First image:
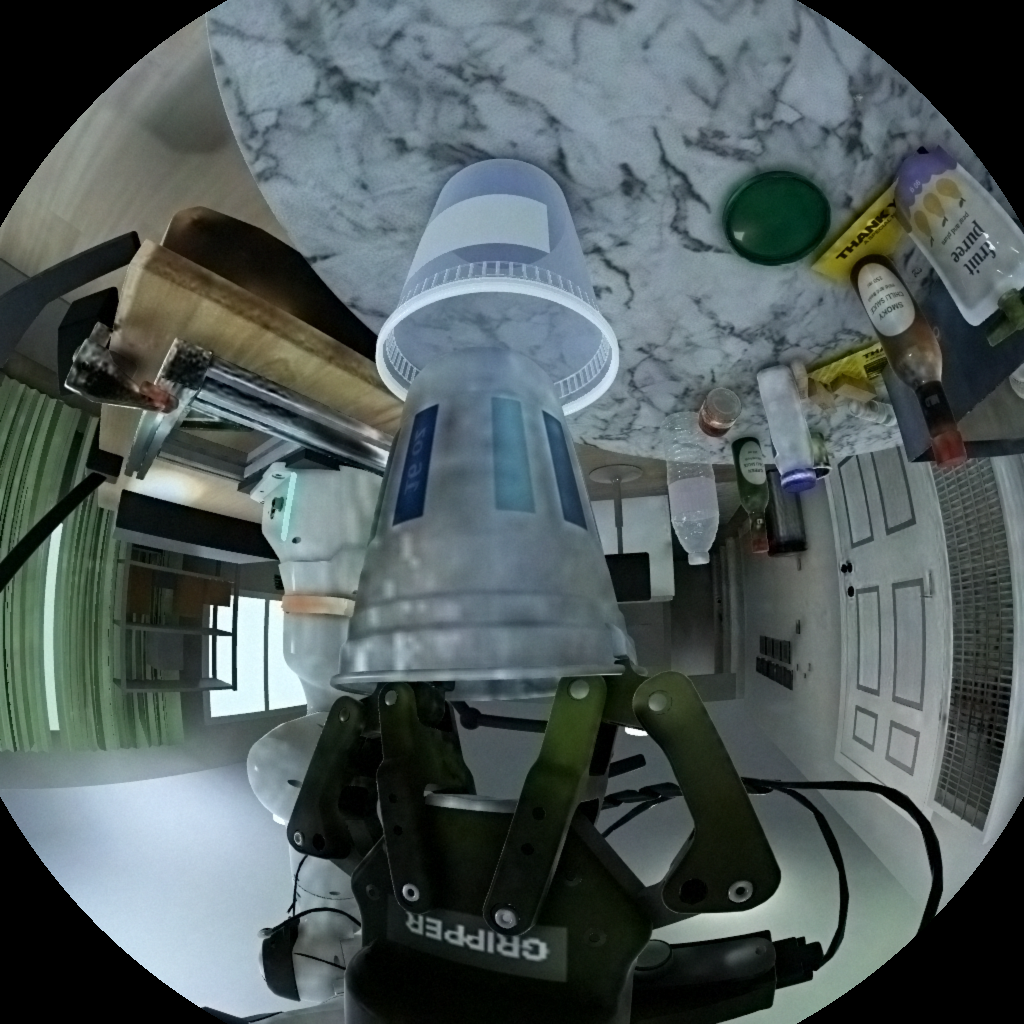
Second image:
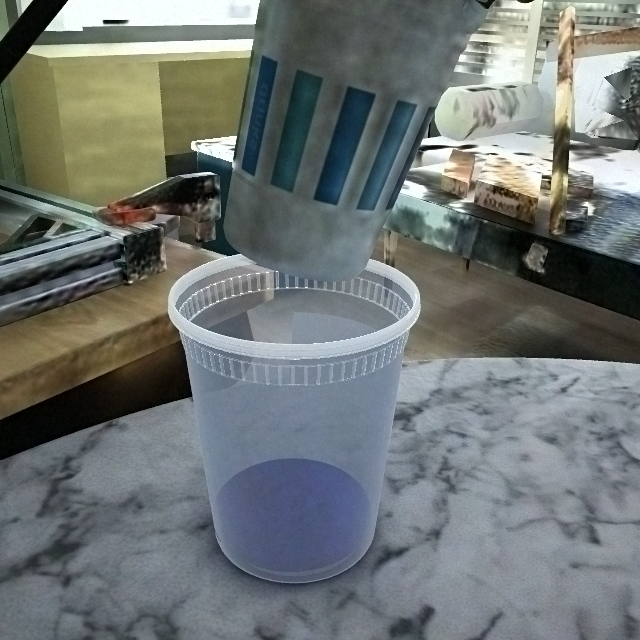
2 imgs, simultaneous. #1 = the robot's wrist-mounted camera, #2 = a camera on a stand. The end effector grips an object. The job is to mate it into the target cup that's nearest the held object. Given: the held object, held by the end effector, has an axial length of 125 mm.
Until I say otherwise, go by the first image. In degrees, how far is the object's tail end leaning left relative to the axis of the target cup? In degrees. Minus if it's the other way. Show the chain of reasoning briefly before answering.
Leading end at (483, 401)
50 mm back along its center line: (483, 492)
If it were straight, that would be at (479, 506)
The difference has a component of 4.3 px right
At about 2.5 px/mm, that's 4.3 / 2.5 = 1.7 mm
Its tail end leans asin(1.7 / 50) = 2° that way, so its leading end points left
So: -2
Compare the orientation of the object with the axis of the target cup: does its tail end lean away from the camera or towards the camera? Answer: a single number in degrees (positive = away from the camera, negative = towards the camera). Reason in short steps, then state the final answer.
If it were straight, the object would be seen about 60° from end-on
It's seen about 44° from end-on
Its tail end leans 60 - 44 = 16° towards the camera, so its leading end points away from the camera
So: -16
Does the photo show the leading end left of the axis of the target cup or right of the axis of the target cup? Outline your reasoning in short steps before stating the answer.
Leading end at (483, 401), target cup at (496, 373)
Gap along the axis ≈ 16.1 mm
Pushed straight in, it lands at (484, 372)
Its miss has a component of 12.6 px left
Scale that way ≈ 2.1 px/mm
Offset = 12.6 / 2.1 = 6.0 mm
So: Left
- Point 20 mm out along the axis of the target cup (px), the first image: (495, 409)
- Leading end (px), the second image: (292, 253)
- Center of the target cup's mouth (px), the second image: (294, 290)
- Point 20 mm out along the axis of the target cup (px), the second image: (294, 249)
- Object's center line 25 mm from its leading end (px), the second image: (307, 202)
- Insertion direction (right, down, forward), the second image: [-0.02, 0.91, 0.42]
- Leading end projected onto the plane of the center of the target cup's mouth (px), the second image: (292, 285)
